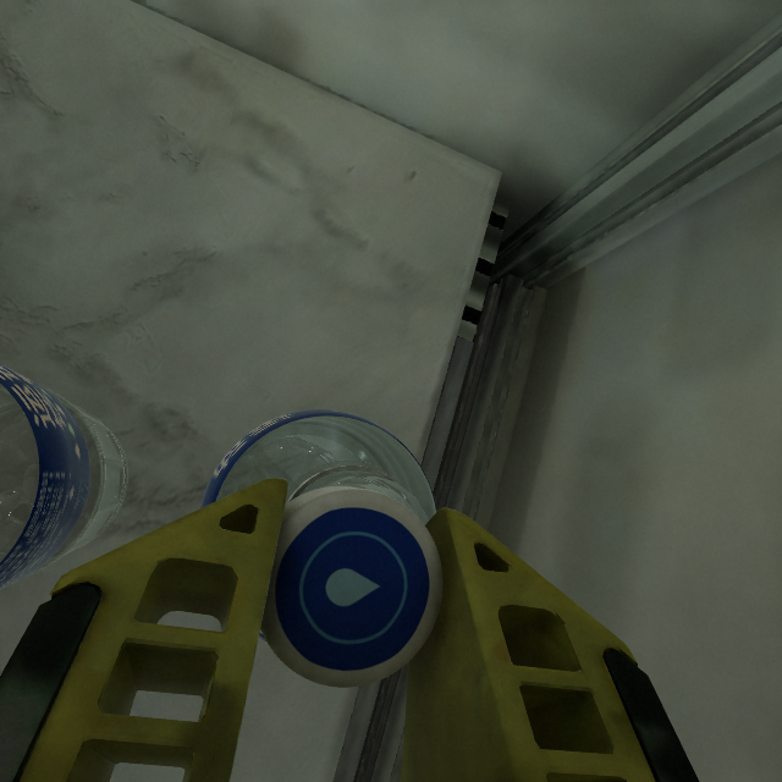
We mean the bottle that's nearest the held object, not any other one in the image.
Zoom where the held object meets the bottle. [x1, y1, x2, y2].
[100, 432, 450, 782]
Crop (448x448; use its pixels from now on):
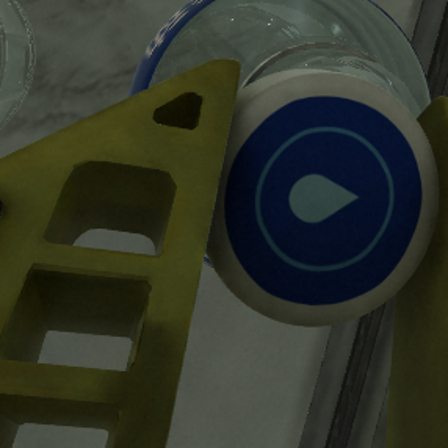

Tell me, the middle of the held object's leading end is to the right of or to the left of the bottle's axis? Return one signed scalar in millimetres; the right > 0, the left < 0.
-6.0

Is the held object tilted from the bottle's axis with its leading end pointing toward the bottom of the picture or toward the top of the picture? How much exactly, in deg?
0°

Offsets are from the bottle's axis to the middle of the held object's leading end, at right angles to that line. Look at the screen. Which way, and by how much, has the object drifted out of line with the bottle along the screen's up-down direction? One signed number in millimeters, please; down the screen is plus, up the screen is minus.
+4.2 mm

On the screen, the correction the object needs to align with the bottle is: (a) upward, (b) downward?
(a) upward
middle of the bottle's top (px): (342, 146)
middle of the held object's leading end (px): (303, 180)
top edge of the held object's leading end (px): (304, 68)
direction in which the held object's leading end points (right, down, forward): [-0.26, 0.14, 0.95]
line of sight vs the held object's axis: 13°
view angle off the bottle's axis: 15°

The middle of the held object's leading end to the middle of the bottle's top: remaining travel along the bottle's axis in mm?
Can't tell exactly when looking along the axis: probably 0 to 5 mm. A side view would settle it.
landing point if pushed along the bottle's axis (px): (301, 178)
